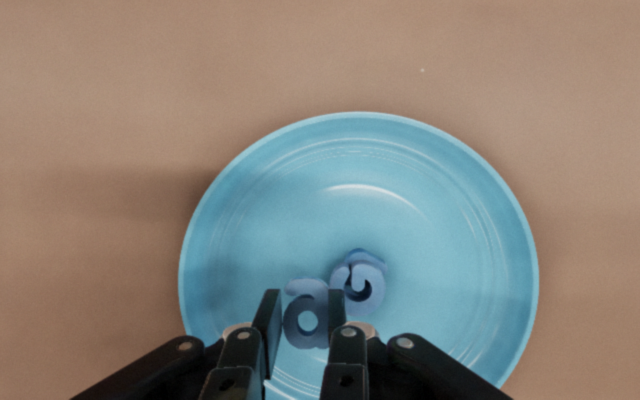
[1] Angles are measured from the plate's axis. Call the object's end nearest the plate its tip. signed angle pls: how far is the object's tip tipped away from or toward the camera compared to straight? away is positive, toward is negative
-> +14°

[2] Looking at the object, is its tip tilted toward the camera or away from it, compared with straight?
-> away

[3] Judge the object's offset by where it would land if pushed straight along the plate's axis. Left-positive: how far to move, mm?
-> -25 mm

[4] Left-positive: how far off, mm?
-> 25 mm

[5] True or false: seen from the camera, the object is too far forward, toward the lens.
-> True

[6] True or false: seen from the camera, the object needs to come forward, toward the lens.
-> False
